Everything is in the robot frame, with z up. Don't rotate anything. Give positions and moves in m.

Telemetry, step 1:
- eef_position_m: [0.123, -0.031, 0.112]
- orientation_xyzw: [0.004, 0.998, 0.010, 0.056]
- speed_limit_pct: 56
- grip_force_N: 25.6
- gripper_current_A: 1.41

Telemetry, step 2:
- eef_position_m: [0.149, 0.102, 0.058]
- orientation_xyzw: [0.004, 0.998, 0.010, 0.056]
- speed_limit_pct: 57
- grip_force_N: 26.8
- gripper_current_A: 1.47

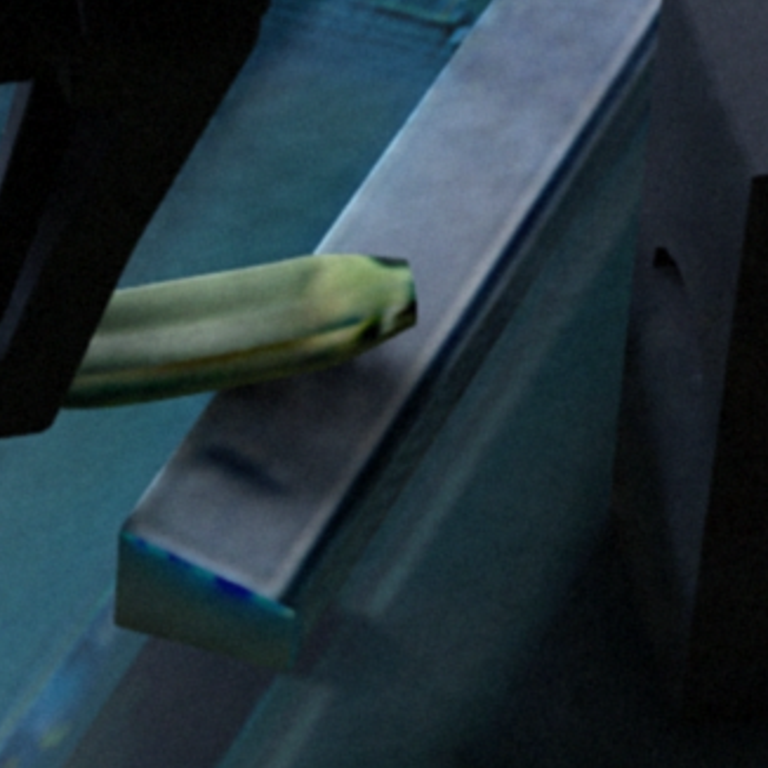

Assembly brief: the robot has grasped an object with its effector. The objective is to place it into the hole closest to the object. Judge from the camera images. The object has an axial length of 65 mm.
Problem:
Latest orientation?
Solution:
[0.004, 0.998, 0.010, 0.056]
